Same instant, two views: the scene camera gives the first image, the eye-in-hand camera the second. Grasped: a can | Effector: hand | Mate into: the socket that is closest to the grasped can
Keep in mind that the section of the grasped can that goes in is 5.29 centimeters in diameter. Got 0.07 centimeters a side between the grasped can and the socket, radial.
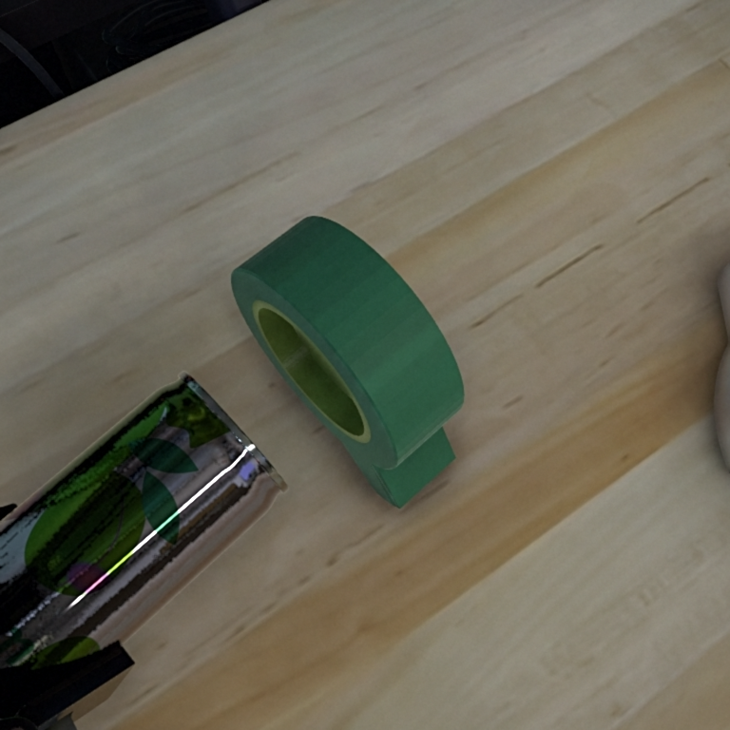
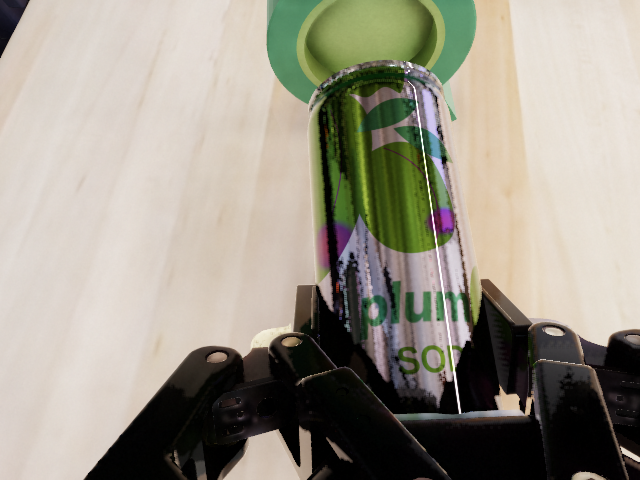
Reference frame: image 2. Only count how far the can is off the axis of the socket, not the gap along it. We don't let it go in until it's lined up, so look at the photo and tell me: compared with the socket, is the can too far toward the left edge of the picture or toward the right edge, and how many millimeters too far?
Toward the left edge, 0.7 mm
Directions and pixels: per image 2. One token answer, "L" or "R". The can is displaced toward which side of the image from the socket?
L
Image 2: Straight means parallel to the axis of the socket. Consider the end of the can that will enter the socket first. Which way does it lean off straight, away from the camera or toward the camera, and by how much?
Toward the camera, 5°
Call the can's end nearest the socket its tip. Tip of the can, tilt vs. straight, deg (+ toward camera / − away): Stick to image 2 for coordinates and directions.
5°
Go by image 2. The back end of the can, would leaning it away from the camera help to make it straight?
No
